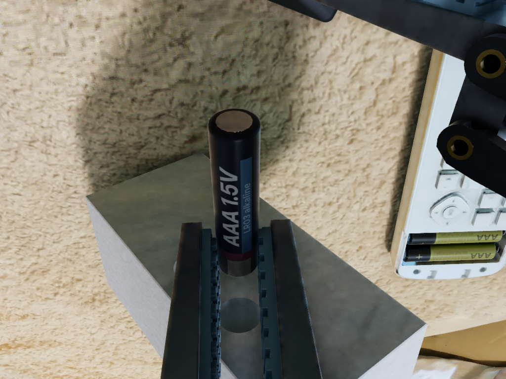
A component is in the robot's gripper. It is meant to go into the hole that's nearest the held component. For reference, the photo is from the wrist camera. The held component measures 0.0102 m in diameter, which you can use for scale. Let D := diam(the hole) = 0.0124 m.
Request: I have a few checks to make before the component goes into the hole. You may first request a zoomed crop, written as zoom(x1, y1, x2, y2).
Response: zoom(100, 119, 360, 379)
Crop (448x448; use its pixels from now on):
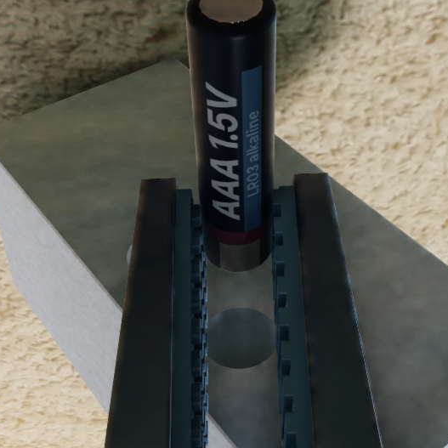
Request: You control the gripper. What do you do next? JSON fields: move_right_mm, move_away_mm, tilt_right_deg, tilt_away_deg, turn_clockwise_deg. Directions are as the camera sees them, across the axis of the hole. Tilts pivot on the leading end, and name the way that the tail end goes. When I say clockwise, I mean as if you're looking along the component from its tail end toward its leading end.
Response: {"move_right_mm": -0.2, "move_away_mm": 0.0, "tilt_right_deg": 0, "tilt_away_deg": 7, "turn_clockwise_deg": 0}
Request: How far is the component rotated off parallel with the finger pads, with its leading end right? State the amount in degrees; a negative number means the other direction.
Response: -1
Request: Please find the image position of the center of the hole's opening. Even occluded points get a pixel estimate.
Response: (239, 337)
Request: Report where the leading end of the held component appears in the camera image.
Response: (238, 251)
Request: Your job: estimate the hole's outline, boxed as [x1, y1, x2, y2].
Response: [201, 307, 278, 368]
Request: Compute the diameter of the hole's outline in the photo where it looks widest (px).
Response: 76
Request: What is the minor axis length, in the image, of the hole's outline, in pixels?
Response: 60
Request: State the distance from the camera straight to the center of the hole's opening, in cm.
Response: 14.0 cm
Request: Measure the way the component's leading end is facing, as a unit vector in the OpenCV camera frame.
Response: [0.00, 0.73, 0.68]
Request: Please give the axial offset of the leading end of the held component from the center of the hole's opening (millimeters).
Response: 19
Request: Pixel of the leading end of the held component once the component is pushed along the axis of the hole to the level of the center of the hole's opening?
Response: (241, 336)
